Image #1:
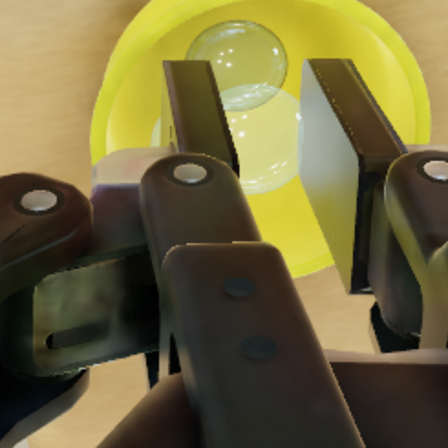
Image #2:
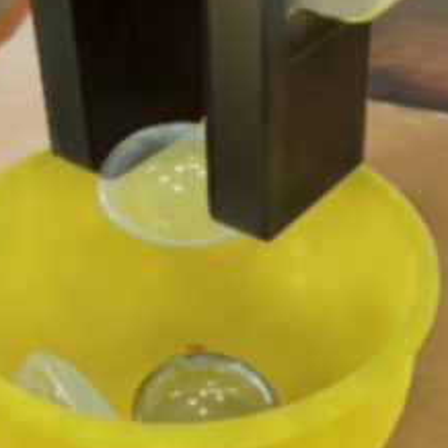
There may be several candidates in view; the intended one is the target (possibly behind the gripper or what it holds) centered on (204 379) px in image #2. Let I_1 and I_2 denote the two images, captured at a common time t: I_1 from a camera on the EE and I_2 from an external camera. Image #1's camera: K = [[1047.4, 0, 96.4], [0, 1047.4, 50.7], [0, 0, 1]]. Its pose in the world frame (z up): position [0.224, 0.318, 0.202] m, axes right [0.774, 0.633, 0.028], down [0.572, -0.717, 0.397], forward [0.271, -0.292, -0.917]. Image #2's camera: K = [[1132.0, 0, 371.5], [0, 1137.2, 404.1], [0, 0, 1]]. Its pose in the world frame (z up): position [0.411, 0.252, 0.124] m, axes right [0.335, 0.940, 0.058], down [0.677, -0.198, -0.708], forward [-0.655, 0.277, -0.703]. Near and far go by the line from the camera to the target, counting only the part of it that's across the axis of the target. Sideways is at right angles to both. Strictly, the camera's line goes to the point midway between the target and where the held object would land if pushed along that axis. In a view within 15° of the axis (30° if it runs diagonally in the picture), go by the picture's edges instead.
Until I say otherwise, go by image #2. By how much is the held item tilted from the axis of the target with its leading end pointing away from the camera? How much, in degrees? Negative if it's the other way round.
0

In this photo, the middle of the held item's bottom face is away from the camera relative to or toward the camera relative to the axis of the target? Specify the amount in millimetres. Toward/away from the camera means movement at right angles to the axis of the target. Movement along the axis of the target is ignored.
away, 3.2 mm

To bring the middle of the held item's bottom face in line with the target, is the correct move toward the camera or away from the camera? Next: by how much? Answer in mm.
toward, 3.2 mm
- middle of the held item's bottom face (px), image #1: (248, 132)
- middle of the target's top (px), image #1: (240, 79)
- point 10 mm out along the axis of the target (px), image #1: (248, 102)
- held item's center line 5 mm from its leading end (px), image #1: (253, 146)
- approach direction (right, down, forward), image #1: [-0.03, -0.40, 0.92]
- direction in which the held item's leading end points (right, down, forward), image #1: [-0.03, -0.40, 0.92]
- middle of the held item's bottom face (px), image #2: (186, 204)
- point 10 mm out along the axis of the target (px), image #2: (200, 322)
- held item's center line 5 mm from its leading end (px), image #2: (184, 168)
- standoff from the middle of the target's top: 25.6 mm
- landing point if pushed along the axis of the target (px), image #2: (197, 363)
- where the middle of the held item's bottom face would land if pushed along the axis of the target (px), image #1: (227, 70)

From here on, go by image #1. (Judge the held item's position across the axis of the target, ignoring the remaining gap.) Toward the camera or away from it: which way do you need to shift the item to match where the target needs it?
Away
